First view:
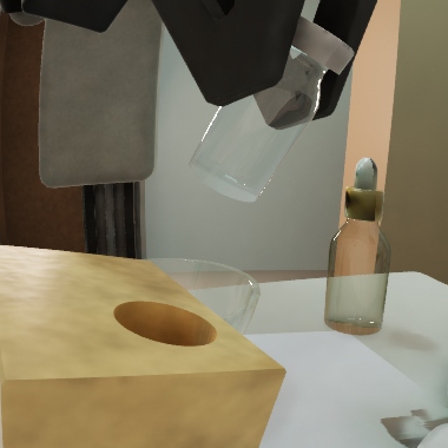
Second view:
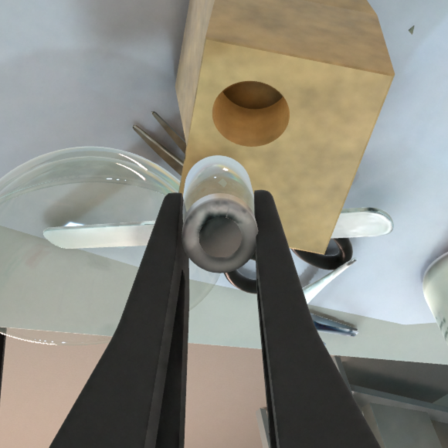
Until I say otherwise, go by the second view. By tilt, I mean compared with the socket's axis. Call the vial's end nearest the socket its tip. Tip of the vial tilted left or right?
Left
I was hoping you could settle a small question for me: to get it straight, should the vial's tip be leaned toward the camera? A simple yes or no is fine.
Yes
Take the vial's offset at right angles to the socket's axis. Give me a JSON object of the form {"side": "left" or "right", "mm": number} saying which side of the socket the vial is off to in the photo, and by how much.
{"side": "left", "mm": 6}
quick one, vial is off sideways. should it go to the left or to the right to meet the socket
to the right
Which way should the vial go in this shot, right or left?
It should go right.
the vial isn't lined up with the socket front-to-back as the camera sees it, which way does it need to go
forward, toward the camera
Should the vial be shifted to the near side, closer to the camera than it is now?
Yes
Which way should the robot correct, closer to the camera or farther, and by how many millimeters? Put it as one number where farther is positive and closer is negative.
-3 mm
